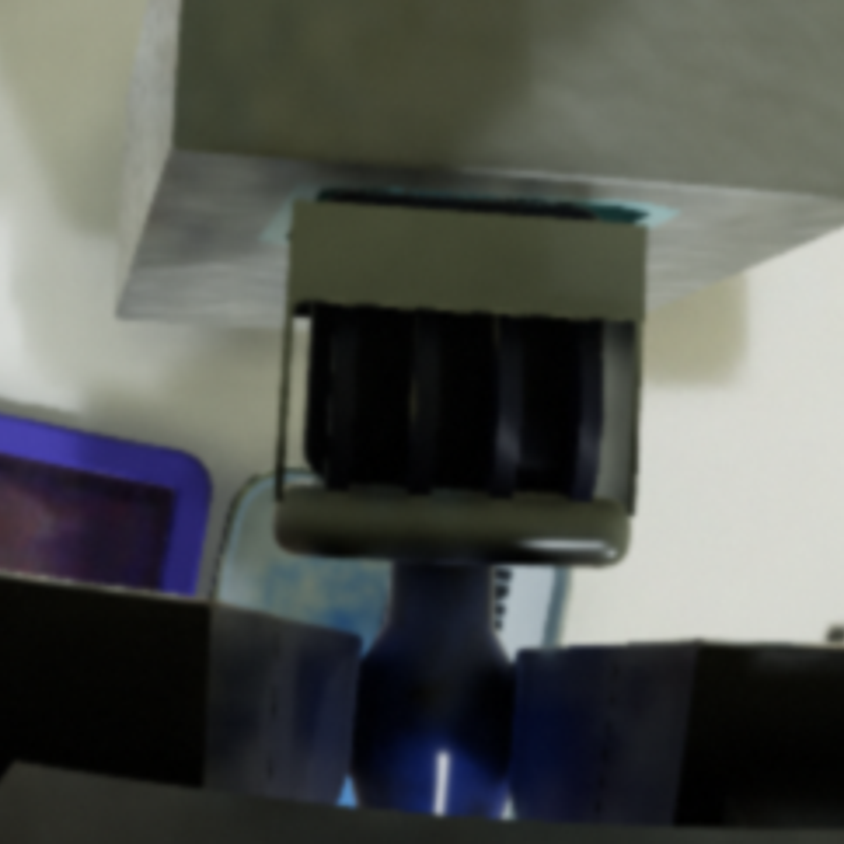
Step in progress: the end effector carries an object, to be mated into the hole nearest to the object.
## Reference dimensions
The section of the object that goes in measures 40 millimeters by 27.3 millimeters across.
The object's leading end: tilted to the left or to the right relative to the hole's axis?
Right

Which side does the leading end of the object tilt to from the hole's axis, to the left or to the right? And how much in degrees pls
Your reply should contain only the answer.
Right, 3°

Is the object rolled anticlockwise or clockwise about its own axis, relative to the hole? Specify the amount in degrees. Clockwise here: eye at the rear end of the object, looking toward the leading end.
Anticlockwise, 10°

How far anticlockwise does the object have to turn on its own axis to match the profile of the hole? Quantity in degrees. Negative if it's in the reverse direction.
-10

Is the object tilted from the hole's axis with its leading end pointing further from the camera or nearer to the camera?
Nearer

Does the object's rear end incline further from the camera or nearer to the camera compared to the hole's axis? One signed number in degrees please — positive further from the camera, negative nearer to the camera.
5

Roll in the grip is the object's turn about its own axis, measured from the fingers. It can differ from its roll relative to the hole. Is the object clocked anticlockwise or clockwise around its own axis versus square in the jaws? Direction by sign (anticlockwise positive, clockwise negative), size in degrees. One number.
-6

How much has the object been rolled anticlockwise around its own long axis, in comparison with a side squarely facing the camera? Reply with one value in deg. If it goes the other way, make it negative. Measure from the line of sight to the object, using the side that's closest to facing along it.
-7

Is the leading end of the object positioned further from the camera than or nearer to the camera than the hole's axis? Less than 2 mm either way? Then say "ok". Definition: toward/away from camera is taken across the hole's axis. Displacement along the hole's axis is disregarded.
Nearer

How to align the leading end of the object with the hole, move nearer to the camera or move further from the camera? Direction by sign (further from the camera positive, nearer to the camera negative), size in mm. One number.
21.3
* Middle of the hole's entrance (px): (462, 226)
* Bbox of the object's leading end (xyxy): [325, 182, 605, 221]
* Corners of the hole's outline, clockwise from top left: (326, 184), (659, 209), (570, 259), (281, 242)
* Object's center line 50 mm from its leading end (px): (439, 623)
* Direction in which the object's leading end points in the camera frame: [0.05, -0.98, 0.17]
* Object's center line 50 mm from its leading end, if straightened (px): (465, 627)
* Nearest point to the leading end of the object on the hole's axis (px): (462, 243)
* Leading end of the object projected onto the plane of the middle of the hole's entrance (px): (461, 183)
